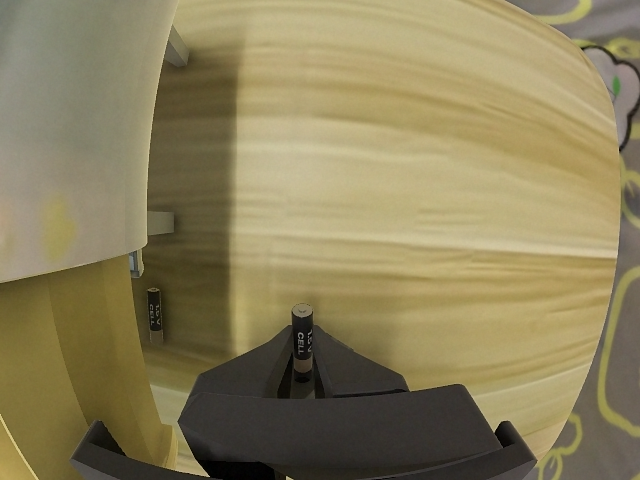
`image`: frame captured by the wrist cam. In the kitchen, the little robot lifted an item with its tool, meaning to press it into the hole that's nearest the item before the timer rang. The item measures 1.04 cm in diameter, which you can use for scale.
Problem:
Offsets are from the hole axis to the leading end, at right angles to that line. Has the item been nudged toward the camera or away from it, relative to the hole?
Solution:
Away from it

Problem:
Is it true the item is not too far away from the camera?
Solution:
No

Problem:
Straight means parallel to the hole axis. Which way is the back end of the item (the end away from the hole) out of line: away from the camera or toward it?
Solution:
Away from the camera
